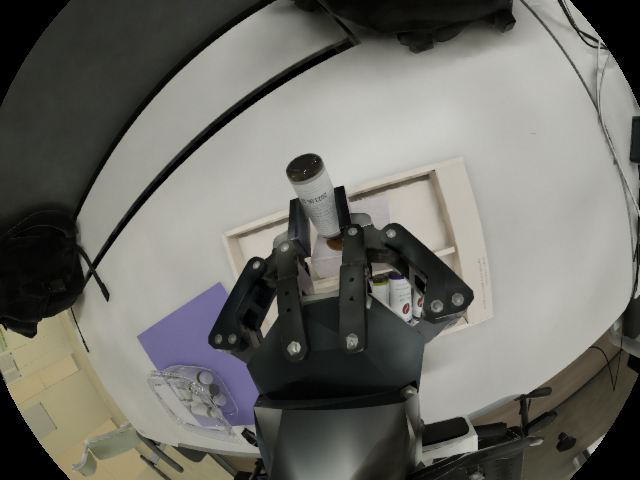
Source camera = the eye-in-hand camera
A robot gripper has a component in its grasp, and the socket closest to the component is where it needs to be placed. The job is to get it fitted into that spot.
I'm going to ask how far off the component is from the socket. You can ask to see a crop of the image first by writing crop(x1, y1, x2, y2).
crop(250, 120, 410, 280)
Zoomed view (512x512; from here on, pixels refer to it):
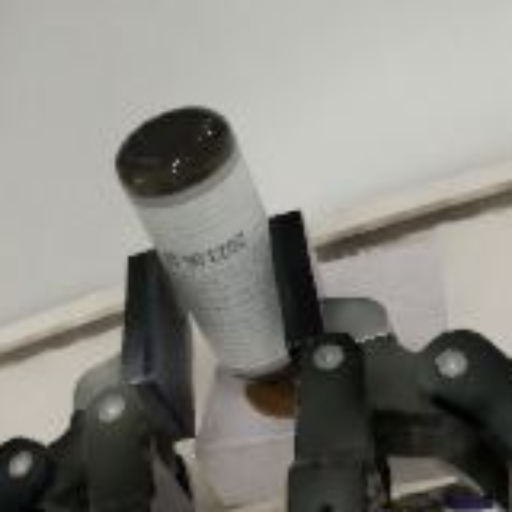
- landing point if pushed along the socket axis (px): (278, 376)
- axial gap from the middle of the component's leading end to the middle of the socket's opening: 5.8 mm
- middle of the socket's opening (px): (305, 371)
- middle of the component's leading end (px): (270, 359)
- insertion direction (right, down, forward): [0.36, 0.72, 0.59]
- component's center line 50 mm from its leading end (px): (201, 210)
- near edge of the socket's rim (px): (321, 406)
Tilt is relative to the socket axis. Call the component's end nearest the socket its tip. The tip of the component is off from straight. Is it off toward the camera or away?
away
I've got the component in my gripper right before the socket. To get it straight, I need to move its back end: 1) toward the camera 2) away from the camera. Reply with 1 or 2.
2
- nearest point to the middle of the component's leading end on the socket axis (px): (298, 354)
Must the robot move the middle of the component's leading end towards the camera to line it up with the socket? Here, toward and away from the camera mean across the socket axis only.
yes
